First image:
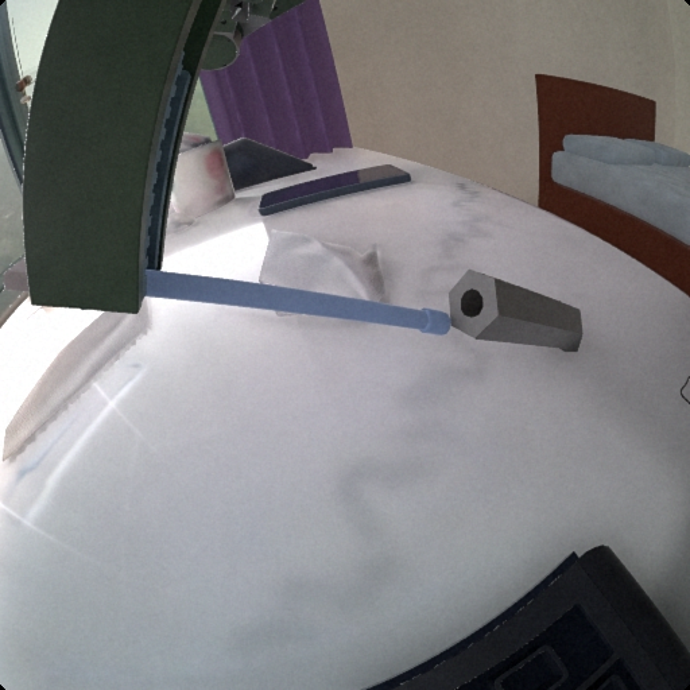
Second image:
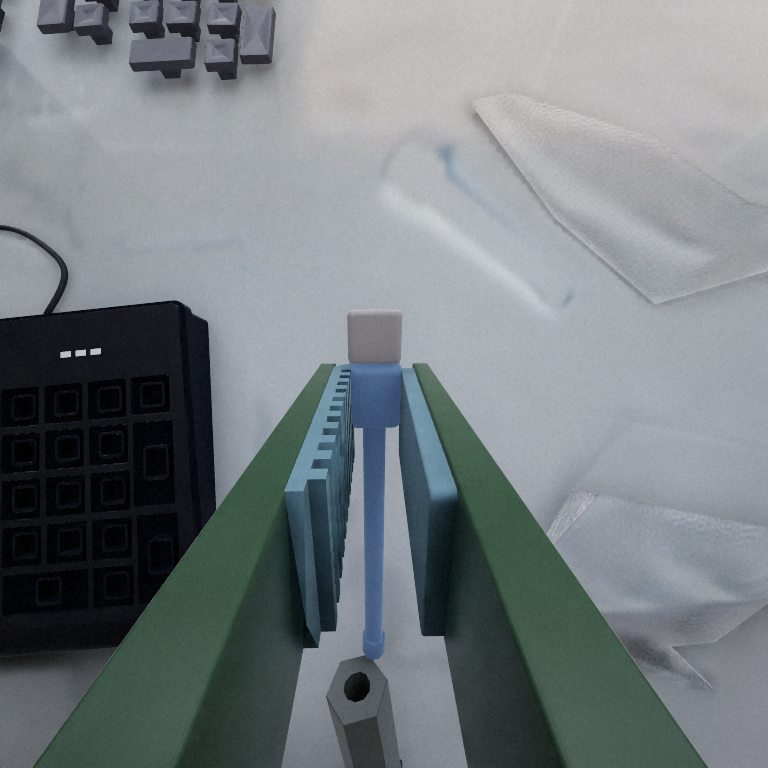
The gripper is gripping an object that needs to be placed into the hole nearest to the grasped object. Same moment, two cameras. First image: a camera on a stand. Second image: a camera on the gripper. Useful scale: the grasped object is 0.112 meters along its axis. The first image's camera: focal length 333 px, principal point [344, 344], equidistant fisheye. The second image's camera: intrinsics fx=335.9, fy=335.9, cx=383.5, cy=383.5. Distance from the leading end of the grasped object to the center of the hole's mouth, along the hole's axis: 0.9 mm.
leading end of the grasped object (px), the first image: [443, 323]
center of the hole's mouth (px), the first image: [471, 303]
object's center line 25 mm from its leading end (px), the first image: [367, 309]
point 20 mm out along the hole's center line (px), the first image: [416, 291]
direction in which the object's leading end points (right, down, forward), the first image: [0.90, 0.11, 0.41]
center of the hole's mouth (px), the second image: [357, 686]
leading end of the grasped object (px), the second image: [373, 649]
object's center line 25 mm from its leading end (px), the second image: [372, 598]
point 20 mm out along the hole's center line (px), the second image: [348, 645]
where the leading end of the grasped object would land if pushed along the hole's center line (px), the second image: [374, 651]
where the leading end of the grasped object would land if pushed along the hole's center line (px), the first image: [446, 324]
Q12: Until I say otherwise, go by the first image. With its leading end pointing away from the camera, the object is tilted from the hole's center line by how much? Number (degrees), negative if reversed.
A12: -5
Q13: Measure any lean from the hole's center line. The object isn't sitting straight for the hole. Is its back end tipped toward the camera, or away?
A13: Away
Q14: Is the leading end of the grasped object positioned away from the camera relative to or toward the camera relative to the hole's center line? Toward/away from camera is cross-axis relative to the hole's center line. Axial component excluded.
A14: away
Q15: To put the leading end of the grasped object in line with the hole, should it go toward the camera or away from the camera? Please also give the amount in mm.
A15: 8.4 mm toward
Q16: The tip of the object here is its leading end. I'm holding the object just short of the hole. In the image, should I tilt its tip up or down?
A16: Up
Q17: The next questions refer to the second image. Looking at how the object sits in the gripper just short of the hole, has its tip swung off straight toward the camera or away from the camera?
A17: Its tip has swung 2° away from the camera.
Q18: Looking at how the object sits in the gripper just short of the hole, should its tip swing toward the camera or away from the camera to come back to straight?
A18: Its tip should swing 2° toward the camera.
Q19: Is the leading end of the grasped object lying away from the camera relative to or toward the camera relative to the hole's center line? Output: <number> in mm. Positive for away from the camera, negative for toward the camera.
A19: 8.0
